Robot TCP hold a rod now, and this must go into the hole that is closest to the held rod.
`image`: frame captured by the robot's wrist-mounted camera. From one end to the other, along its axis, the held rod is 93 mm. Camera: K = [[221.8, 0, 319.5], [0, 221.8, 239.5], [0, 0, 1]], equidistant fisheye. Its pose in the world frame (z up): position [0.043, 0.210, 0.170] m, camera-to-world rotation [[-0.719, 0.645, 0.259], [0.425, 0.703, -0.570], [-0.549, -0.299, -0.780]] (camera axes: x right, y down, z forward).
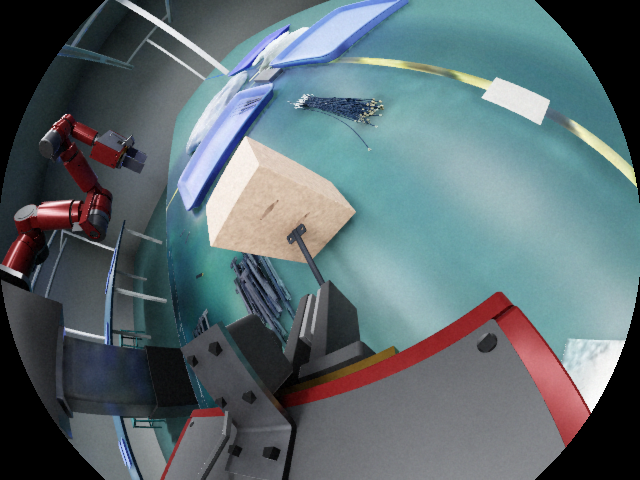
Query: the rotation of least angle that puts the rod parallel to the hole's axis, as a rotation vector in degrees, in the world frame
[9, 0, 4]
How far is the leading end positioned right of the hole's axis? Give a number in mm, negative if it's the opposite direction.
-8.1
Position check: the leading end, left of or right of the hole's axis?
Left
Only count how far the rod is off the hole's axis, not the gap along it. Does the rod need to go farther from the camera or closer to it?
Closer to the camera, by 2.0 mm.
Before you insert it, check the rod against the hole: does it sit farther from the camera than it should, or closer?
Farther
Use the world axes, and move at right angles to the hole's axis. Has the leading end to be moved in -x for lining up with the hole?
Yes
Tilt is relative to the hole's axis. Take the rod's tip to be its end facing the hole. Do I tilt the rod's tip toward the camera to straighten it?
No.
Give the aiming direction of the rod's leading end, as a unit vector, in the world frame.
[-0.08, -0.98, 0.16]
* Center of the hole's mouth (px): [300, 220]
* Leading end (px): [294, 230]
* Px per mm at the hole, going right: 1.3
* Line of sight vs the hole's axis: 49°
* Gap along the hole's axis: 3.2 mm
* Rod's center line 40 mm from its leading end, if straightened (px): [315, 271]
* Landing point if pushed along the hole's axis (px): [292, 227]
